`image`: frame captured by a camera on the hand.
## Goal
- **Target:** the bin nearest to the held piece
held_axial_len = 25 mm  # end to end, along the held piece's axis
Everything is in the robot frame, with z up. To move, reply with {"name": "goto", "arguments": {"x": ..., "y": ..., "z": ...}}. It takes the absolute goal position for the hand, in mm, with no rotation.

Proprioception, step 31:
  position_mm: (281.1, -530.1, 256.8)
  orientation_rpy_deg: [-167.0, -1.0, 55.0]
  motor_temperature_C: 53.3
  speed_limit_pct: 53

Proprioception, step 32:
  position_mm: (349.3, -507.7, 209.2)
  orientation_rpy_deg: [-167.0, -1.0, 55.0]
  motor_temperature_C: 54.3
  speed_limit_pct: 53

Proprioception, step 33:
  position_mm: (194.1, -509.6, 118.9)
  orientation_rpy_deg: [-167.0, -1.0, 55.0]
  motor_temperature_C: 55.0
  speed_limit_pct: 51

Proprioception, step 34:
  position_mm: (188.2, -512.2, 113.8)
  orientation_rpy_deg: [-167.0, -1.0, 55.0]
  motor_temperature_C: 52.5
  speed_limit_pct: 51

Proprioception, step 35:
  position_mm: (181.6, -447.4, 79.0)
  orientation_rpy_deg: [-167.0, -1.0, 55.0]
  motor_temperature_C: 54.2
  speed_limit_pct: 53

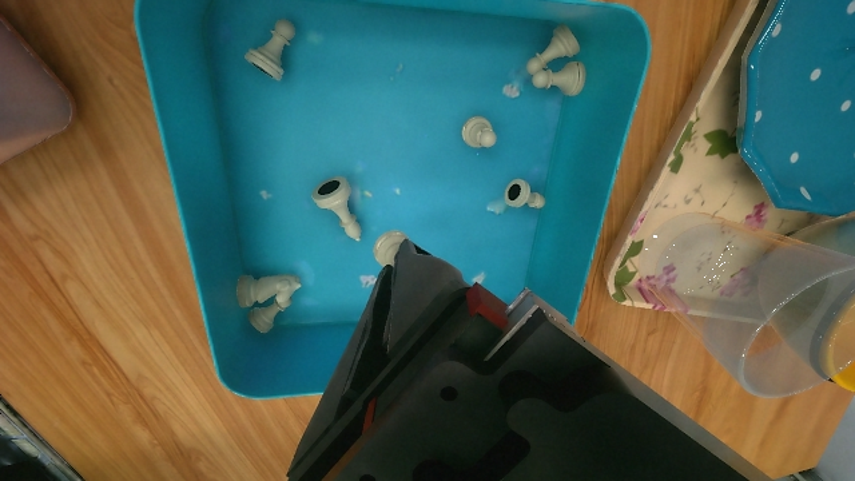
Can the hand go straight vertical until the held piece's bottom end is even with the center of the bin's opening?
{"name": "goto", "arguments": {"x": 181.6, "y": -447.4, "z": 75.0}}

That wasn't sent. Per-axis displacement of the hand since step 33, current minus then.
(-12.5, 62.2, -39.9)

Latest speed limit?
53%
